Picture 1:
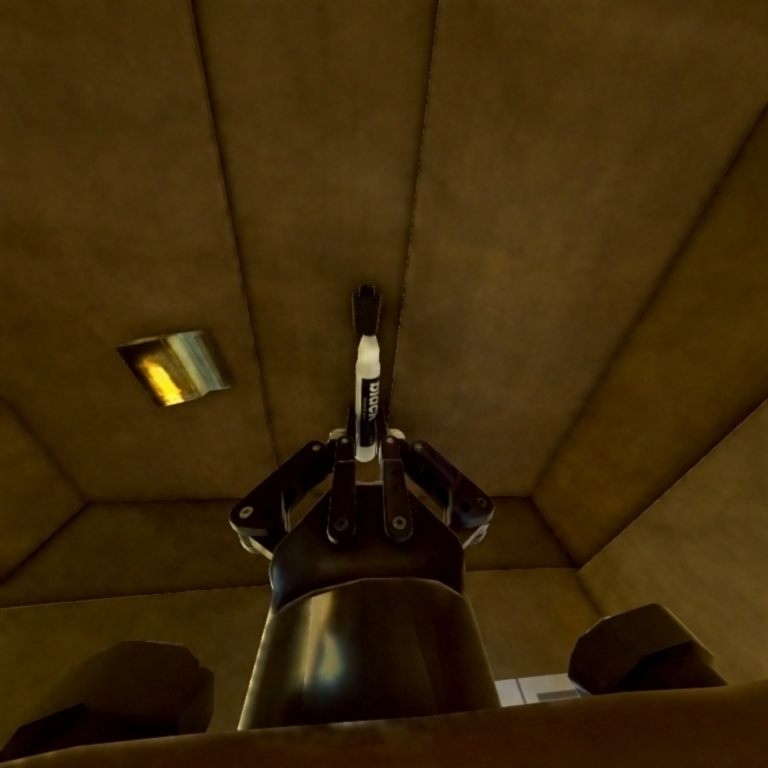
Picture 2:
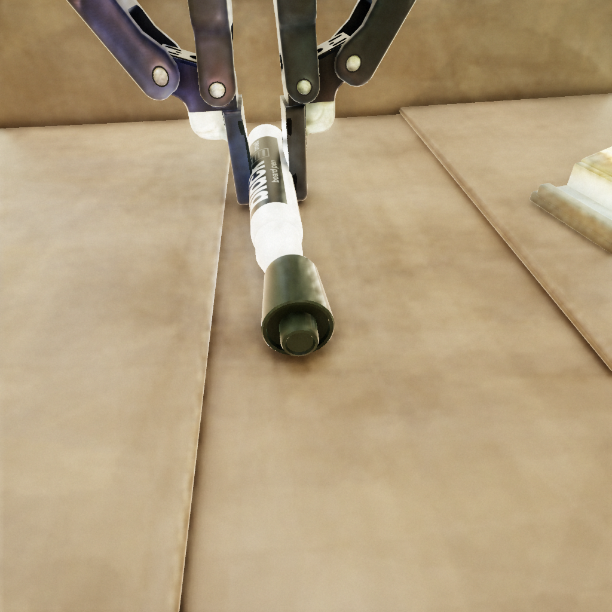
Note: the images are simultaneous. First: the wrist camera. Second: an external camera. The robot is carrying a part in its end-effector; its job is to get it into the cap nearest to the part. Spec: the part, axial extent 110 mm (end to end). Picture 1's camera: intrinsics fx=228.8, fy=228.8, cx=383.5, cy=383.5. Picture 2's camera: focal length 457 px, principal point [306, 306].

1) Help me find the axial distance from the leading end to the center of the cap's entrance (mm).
2.4 mm
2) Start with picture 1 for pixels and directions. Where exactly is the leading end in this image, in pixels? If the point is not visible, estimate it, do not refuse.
[369, 334]
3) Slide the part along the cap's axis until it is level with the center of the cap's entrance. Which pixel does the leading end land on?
[369, 331]
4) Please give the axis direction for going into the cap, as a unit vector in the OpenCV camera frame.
[0.08, -0.88, -0.48]
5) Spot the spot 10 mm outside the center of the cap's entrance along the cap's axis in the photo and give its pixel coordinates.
[364, 345]
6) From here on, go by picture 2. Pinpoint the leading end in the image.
[281, 273]
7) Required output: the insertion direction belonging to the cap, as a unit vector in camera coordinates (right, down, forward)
[0.10, 0.62, -0.77]
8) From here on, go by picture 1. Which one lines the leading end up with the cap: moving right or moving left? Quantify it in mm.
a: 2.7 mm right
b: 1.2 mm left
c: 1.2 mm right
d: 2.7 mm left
d
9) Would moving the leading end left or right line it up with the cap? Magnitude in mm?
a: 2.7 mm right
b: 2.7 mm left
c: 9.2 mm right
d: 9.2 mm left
b
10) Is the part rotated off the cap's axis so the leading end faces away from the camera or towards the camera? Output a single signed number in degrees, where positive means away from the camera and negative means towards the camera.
-0.5
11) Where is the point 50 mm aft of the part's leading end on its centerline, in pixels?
[366, 398]
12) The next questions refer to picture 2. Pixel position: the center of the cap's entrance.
[291, 276]
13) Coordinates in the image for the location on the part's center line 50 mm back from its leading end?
[272, 198]
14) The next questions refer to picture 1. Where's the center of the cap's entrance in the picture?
[365, 331]
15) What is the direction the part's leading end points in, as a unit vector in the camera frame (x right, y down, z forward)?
[0.07, -0.87, -0.48]
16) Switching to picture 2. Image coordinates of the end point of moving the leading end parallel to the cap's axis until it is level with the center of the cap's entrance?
[282, 278]
